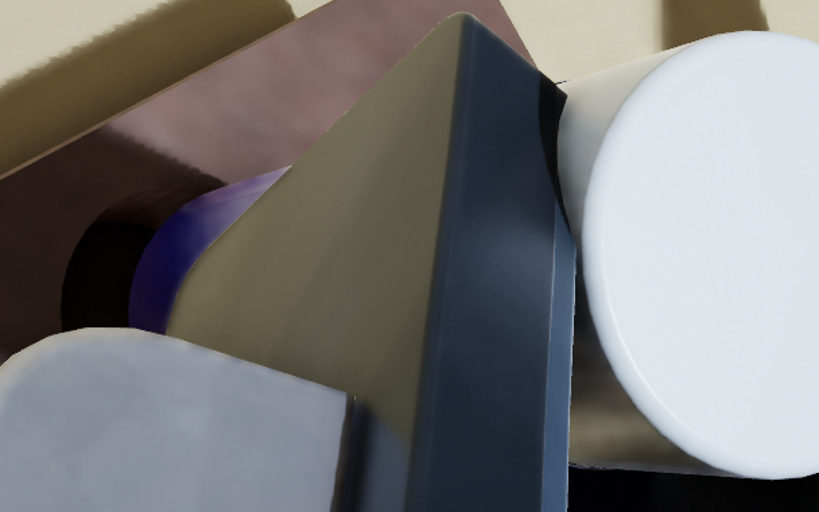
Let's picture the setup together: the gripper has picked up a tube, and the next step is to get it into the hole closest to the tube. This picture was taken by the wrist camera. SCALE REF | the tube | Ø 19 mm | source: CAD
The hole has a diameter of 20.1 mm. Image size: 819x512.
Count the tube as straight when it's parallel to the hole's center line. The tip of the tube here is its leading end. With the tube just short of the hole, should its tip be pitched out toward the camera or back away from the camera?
Out toward the camera
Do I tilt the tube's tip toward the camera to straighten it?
Yes.
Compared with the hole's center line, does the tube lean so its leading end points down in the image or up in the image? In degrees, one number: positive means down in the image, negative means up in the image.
-4
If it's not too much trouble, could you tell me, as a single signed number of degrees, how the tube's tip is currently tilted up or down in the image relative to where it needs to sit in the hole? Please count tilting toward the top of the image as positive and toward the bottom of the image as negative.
+4°
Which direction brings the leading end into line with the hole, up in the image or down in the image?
up
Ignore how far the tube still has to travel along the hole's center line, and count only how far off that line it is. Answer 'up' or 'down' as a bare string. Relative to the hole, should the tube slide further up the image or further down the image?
up
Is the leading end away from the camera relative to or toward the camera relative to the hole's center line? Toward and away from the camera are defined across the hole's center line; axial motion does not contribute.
away
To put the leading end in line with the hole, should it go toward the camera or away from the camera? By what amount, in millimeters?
toward, 2.2 mm
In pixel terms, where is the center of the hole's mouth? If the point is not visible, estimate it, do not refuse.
[191, 313]
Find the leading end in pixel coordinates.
[254, 313]
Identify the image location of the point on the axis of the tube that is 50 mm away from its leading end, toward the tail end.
[585, 274]
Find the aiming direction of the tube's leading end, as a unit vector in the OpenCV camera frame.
[-0.46, 0.13, 0.88]
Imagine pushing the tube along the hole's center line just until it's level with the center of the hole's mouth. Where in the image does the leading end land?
[224, 324]
